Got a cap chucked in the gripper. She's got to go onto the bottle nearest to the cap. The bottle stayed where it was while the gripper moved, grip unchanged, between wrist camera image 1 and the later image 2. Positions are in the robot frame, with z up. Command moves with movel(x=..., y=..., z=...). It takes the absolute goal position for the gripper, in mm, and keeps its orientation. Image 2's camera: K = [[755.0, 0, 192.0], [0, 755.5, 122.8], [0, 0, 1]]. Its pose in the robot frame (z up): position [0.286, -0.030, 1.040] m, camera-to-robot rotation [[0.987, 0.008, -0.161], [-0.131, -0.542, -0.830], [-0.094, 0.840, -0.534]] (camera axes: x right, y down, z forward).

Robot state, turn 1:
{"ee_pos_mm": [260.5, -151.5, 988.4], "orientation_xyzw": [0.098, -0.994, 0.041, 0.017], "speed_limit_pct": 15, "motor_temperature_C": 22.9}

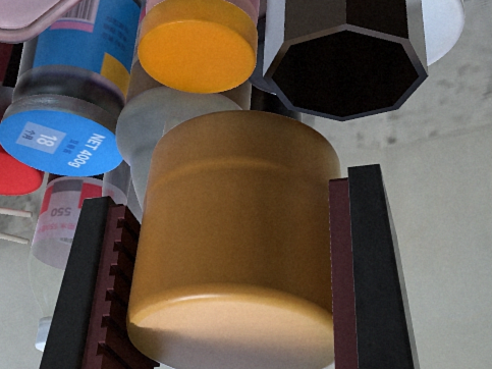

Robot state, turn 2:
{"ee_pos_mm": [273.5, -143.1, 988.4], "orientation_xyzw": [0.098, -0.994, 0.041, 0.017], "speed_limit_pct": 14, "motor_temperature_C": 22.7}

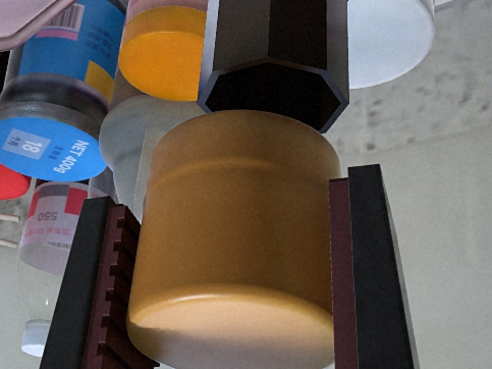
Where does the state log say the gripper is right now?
[273.5, -143.1, 988.4]
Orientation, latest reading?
[0.098, -0.994, 0.041, 0.017]
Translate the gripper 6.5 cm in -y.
movel(x=273.5, y=-208.1, z=988.4)
